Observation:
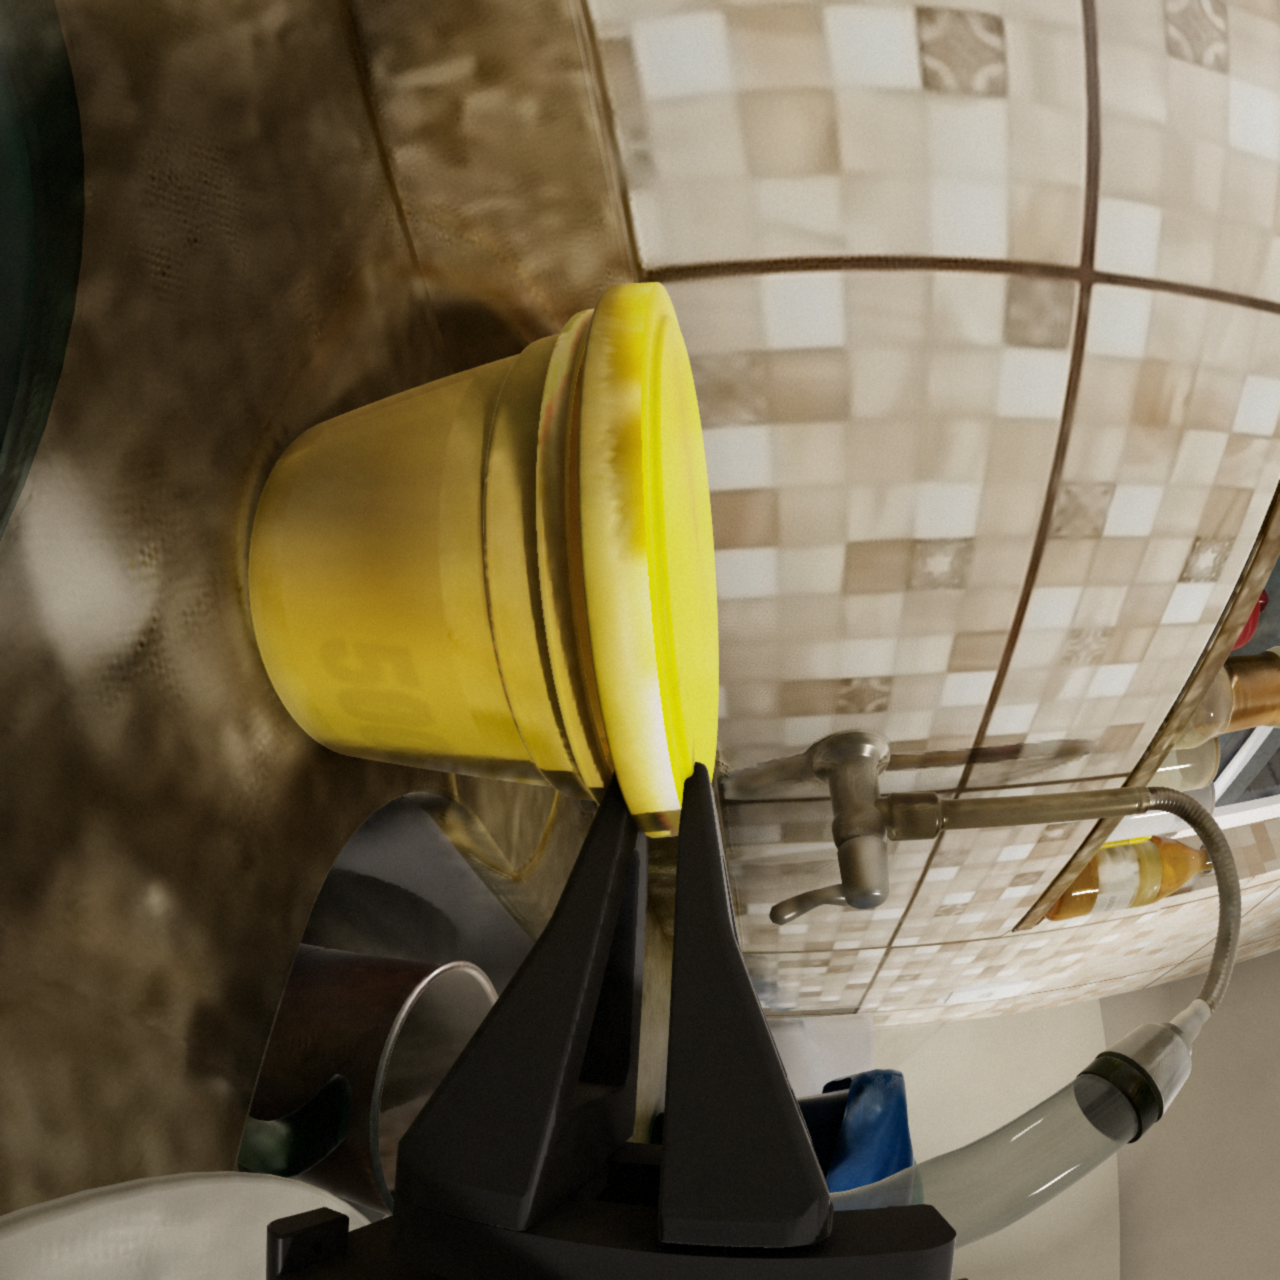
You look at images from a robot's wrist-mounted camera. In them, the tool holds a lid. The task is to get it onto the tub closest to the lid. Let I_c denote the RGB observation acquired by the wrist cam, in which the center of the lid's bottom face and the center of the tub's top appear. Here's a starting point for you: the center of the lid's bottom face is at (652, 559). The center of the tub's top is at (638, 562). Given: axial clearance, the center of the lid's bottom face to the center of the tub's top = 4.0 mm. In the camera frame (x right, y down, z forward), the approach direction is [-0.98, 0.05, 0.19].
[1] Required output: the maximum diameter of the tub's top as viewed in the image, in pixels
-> 509 px
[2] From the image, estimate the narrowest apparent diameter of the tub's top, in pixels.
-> 107 px
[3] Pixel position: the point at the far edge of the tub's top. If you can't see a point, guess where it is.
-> (672, 560)
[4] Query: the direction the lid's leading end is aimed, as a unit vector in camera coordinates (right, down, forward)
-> [-0.98, 0.05, 0.18]
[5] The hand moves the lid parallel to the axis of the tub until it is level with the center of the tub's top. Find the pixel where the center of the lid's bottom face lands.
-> (634, 561)
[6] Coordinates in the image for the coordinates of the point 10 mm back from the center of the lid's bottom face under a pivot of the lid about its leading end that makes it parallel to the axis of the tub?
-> (698, 556)
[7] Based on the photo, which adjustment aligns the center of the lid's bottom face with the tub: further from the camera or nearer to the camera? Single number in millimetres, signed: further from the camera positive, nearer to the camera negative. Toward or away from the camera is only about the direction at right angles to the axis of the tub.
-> 5.4
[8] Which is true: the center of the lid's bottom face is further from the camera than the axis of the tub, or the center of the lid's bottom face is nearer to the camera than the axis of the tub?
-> nearer
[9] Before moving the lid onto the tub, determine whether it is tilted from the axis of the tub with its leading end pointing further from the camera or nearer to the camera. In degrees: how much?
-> nearer, 0.2°
